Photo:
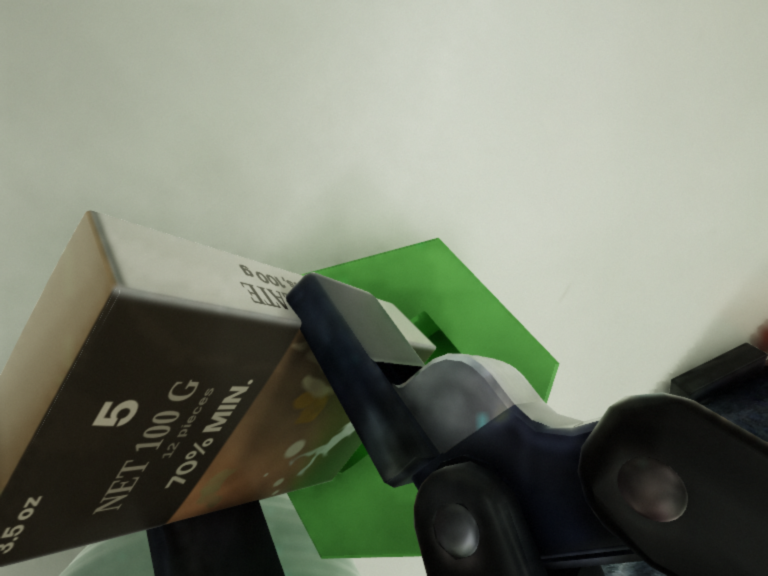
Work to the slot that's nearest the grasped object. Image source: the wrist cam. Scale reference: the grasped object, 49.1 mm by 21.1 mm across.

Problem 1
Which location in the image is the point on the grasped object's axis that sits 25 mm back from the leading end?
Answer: [294, 390]

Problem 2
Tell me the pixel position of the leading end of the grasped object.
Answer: [361, 390]

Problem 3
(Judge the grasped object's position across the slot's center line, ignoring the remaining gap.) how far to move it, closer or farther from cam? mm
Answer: closer, 2.6 mm

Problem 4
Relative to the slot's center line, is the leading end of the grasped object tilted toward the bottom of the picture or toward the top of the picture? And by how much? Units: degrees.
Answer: 0°

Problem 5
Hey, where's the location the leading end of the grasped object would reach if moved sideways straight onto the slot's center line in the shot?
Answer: [370, 391]

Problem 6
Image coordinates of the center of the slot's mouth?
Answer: [381, 391]

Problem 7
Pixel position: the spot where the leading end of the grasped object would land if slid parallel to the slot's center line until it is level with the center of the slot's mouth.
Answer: [373, 390]

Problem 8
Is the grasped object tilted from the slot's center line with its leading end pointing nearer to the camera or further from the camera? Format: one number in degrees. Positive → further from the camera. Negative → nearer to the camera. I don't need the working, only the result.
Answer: -14

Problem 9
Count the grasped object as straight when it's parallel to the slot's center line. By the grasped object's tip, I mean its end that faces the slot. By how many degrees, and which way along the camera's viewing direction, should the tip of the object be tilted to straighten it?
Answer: 14° away from the camera

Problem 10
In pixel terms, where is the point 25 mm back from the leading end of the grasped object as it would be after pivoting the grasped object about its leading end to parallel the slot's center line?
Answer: [316, 390]

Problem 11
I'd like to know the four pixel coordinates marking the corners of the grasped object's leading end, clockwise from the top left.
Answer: [390, 300], [438, 348], [332, 482], [298, 425]

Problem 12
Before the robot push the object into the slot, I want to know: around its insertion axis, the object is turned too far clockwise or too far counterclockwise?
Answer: Too far counterclockwise

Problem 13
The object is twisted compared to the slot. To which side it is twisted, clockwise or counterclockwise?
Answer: Counterclockwise

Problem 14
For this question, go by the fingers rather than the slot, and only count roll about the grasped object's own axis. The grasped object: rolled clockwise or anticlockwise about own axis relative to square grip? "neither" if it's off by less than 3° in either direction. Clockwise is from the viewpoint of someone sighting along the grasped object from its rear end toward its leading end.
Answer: anticlockwise

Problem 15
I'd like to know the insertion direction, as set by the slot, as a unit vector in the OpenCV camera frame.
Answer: [0.35, 0.23, 0.91]
